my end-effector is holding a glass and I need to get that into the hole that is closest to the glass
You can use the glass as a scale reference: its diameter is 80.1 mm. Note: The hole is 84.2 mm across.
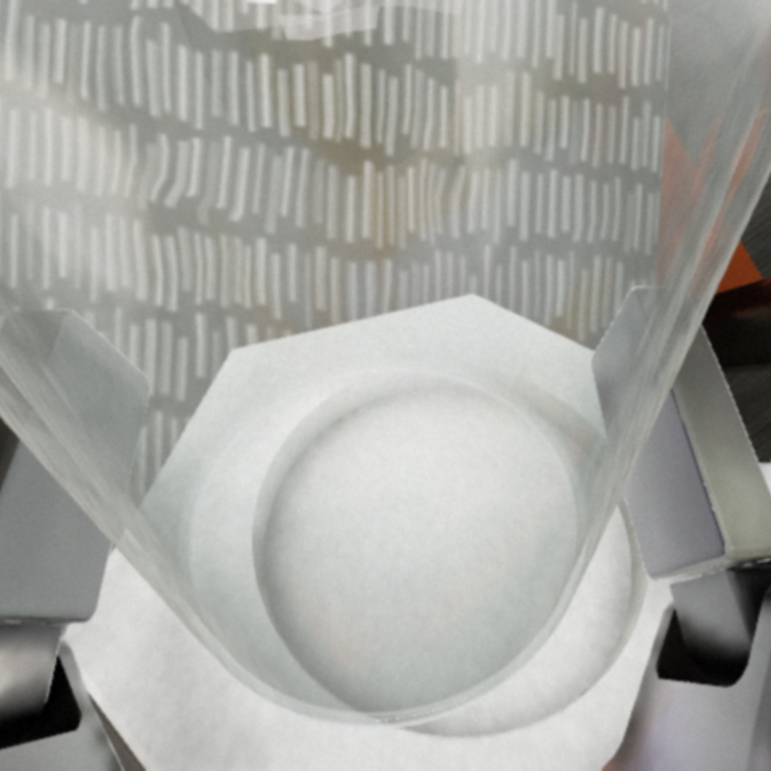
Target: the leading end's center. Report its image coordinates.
(388, 498)
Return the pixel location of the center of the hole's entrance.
(452, 499)
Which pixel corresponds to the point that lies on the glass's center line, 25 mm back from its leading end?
(379, 419)
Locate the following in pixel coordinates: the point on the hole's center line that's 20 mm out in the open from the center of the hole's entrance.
(459, 447)
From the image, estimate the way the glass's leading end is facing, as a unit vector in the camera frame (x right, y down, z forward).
[-0.01, 0.71, 0.70]
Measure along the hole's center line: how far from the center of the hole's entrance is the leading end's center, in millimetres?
3.6 mm
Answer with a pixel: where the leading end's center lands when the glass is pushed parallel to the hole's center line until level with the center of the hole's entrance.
(388, 506)
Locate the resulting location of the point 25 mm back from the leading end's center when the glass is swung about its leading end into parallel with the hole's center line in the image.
(384, 426)
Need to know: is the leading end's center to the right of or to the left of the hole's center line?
left
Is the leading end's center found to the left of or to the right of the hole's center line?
left
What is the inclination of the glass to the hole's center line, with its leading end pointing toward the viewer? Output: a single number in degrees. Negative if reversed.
3
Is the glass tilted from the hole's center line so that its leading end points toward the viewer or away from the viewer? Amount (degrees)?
3° toward
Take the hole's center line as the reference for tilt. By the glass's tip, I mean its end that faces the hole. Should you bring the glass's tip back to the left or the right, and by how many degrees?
The left, 2°
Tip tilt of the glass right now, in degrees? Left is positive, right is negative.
-2°
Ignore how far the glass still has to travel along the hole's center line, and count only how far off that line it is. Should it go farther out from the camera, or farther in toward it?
Farther out from the camera, 2.3 mm.
